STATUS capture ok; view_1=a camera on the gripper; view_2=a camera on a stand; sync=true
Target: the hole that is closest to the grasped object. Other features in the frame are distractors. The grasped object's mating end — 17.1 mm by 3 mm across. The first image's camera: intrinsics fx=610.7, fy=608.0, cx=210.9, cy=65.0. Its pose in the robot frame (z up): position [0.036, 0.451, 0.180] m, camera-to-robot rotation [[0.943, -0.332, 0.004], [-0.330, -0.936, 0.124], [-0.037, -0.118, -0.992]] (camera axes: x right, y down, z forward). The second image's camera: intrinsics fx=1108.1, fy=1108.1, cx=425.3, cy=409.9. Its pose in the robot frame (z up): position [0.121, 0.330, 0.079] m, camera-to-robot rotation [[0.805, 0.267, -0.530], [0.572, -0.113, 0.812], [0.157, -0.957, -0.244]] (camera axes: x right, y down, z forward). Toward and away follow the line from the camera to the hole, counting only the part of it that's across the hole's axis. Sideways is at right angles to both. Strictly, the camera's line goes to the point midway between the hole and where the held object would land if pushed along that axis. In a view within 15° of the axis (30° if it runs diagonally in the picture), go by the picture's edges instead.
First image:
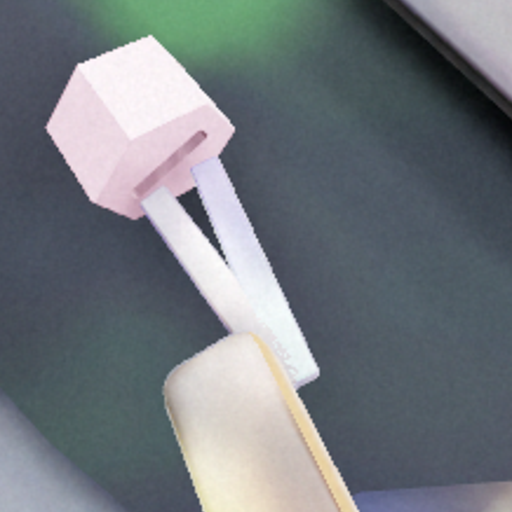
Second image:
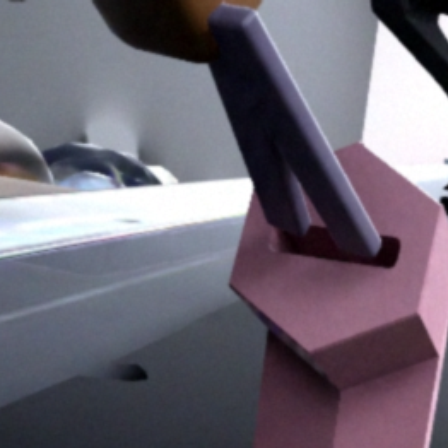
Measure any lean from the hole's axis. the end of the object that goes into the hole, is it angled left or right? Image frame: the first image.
right

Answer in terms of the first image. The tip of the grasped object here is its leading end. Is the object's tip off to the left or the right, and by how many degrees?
The right, 8°

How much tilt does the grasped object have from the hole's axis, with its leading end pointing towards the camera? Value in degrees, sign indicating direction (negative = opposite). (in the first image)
-9

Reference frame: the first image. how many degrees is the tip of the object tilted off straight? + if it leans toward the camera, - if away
-9°

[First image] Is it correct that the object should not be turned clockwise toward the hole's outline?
Yes

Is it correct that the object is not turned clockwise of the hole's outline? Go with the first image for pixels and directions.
No
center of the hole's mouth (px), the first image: (168, 164)
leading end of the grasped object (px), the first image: (178, 177)
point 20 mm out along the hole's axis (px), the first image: (229, 245)
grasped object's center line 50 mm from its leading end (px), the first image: (314, 451)
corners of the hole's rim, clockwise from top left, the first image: (126, 194), (200, 128), (209, 135), (137, 199)
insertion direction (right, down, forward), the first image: [-0.57, -0.62, 0.54]
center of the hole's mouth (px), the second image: (334, 244)
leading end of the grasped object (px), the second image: (327, 237)
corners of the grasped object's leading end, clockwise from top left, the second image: (280, 214), (385, 244), (376, 262), (270, 231)
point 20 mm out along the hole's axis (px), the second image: (296, 181)
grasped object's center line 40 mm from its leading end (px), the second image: (212, 22)
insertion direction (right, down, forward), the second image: [0.15, 0.24, 0.96]
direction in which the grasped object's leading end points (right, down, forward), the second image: [0.22, 0.43, 0.88]
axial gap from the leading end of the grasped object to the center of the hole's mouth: 3.3 mm
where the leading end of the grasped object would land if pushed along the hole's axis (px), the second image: (332, 246)
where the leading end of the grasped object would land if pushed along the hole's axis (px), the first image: (169, 165)

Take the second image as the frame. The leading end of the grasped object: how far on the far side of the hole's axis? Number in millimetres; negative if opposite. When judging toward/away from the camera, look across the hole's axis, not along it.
-0.2

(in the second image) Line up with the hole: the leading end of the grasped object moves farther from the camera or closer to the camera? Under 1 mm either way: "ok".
ok
